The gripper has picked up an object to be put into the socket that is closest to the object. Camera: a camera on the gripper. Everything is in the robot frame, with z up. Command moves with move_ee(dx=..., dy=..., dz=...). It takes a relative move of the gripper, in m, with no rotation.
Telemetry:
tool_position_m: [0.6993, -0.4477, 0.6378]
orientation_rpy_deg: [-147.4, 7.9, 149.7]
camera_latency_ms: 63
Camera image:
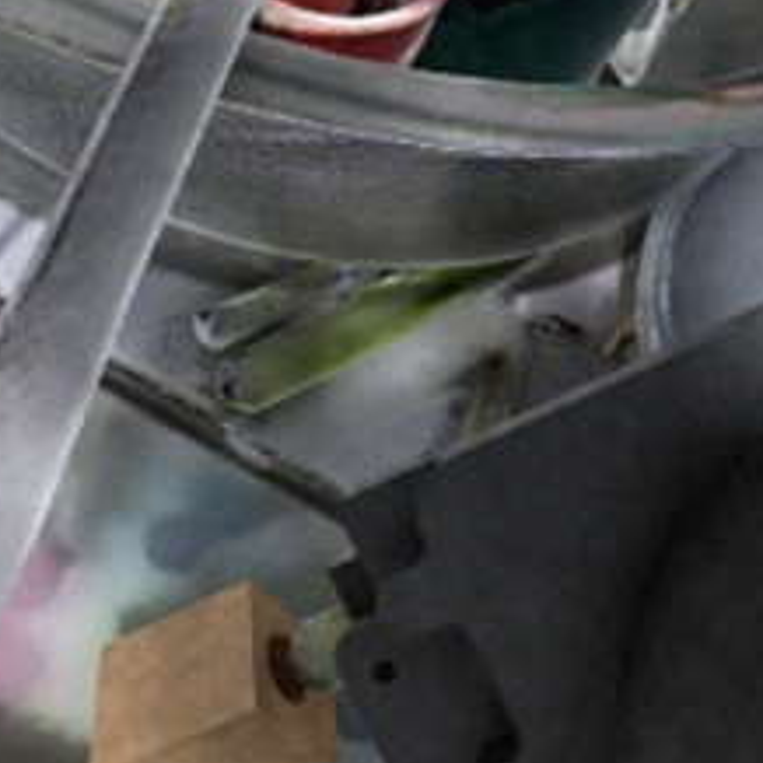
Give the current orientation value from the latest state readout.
[-147.4, 7.9, 149.7]
